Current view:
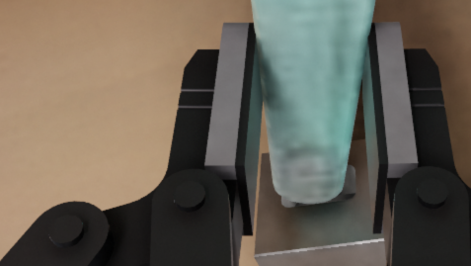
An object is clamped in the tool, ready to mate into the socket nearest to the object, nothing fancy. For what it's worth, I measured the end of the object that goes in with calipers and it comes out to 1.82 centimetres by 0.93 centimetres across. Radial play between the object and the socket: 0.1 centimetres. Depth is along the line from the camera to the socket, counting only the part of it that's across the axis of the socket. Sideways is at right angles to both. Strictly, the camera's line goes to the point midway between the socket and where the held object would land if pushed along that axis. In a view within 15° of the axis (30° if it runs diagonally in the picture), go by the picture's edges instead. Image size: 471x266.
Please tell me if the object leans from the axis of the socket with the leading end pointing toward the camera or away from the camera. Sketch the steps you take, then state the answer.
Leading end at (309, 190)
50 mm back along its center line: (311, 67)
If it were straight, that would be at (254, 58)
The difference has a component of 23.8 px toward the camera
At about 3.26 px/mm, that's 23.8 / 3.26 = 7.3 mm
Its tail end leans asin(7.3 / 50) = 8° that way, so its leading end points away from the camera
=> Away

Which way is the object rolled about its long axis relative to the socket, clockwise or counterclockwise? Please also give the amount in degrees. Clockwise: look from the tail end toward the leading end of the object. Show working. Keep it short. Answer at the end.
Across its leading end, its midline runs from (288, 190) to (329, 190)
Matched to the socket, that would run from (288, 190) to (329, 190)
So it's rolled about 0°
=> 0 degrees

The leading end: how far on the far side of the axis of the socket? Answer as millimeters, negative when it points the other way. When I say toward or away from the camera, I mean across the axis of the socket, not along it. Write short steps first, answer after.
Leading end at (309, 190), socket at (318, 185)
Gap along the axis ≈ 3.4 mm
Pushed straight in, it lands at (312, 197)
Its miss has a component of 8.6 px toward the camera
Scale that way ≈ 3.05 px/mm
Offset = 8.6 / 3.05 = 2.8 mm
=> -2.8
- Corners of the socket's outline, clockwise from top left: (282, 173), (355, 163), (356, 198), (280, 208)
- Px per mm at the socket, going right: 3.8
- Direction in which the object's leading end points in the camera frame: [-0.06, 0.62, 0.78]
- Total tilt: 15 degrees
